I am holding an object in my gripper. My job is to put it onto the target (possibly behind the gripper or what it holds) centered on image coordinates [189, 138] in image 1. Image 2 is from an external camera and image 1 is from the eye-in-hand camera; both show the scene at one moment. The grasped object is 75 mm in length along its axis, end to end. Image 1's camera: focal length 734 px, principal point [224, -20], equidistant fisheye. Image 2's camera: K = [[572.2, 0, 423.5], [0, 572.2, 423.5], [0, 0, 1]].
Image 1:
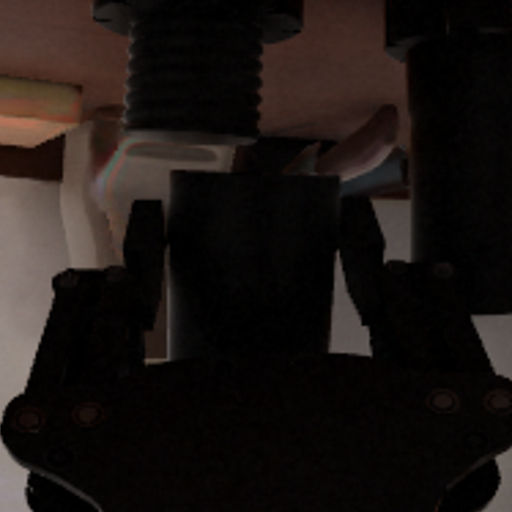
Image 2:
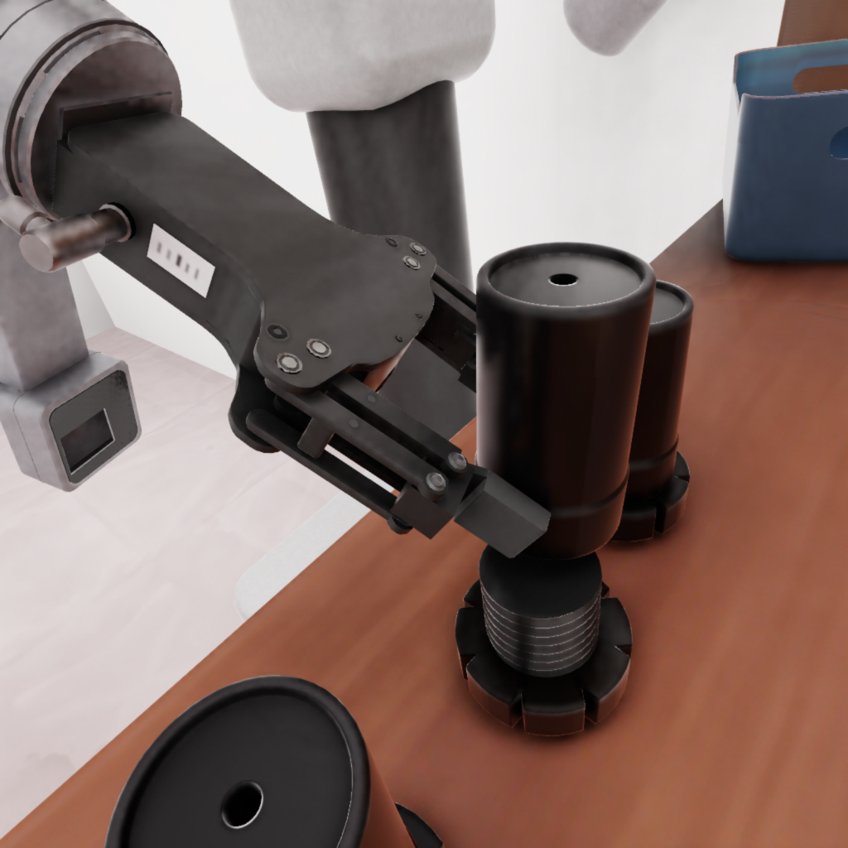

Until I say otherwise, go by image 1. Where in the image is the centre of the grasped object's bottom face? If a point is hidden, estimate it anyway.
[255, 173]
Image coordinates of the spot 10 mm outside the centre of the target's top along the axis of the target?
[186, 177]
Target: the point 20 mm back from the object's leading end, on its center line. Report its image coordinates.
[252, 251]
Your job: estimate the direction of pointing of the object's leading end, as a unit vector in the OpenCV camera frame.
[0.04, -0.97, 0.25]
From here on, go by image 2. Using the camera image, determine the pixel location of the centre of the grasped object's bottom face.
[546, 505]
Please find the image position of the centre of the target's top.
[538, 565]
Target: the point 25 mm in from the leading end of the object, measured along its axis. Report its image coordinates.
[551, 441]
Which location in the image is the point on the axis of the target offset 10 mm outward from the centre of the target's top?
[538, 542]
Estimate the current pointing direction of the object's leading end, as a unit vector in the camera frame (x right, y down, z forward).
[0.08, 0.79, 0.60]
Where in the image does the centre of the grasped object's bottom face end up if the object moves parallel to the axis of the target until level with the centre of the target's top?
[547, 523]
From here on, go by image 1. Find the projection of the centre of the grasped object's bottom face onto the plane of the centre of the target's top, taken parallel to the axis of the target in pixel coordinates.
[256, 141]
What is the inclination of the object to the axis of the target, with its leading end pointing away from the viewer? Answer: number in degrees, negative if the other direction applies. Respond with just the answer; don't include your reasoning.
-3
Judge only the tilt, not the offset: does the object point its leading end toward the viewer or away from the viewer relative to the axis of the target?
Toward
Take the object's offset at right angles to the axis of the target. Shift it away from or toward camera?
Away
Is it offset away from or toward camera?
Toward
